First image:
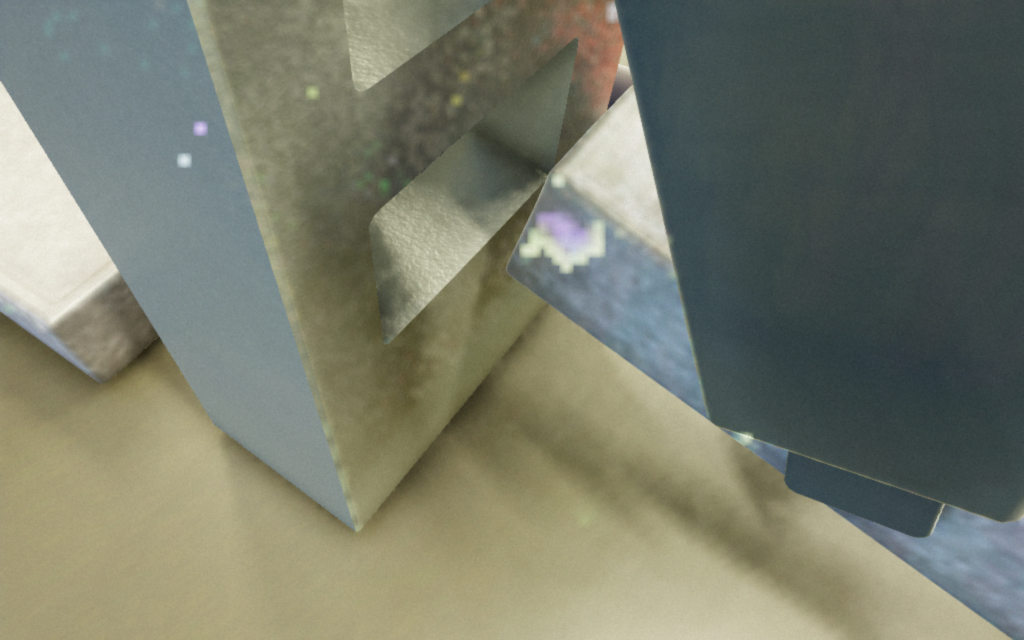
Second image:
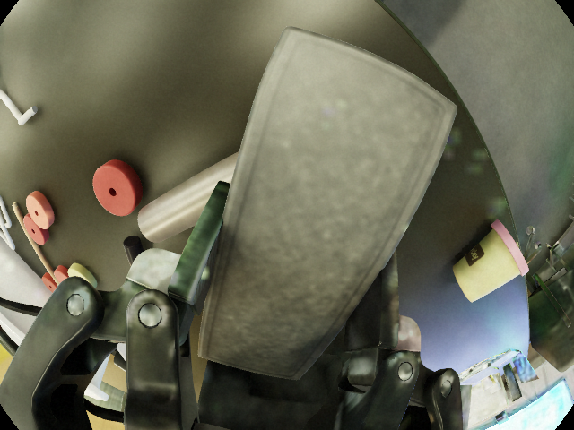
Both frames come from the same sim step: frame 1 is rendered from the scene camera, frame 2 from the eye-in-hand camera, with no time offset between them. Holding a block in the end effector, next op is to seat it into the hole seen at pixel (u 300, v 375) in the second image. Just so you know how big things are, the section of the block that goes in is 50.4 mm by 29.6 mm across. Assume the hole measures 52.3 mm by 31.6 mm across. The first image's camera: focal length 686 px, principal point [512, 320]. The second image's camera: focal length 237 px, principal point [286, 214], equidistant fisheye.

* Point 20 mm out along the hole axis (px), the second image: [316, 362]
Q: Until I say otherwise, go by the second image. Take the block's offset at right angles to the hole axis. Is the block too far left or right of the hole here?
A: left
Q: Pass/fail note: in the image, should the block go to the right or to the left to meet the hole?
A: To the right
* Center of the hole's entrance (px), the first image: [481, 191]
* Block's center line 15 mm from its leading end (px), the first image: [652, 196]
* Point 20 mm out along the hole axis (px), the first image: [586, 250]
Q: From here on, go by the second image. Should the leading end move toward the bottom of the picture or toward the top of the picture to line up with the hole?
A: Down
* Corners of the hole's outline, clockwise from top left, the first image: [367, 219], [580, 31], [553, 173], [383, 350]
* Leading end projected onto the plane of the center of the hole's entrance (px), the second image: [249, 352]
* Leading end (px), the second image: [251, 348]
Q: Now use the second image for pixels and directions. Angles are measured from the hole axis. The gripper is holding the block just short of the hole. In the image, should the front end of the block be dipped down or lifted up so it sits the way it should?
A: up
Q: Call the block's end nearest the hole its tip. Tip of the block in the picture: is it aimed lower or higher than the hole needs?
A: lower
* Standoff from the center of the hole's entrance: 5.4 mm
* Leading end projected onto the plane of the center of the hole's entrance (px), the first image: [564, 139]
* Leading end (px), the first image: [588, 152]
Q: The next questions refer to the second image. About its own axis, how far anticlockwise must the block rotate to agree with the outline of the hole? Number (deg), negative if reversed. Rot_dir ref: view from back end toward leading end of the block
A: 2
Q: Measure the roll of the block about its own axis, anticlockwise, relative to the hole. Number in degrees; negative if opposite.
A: -2
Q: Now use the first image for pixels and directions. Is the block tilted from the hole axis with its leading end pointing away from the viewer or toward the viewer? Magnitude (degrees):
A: Toward, 7 degrees
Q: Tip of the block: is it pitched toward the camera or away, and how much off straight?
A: Toward, 7°
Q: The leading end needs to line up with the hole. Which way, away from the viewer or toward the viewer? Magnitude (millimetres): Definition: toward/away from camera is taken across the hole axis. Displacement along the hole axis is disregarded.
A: Toward, 25.9 mm
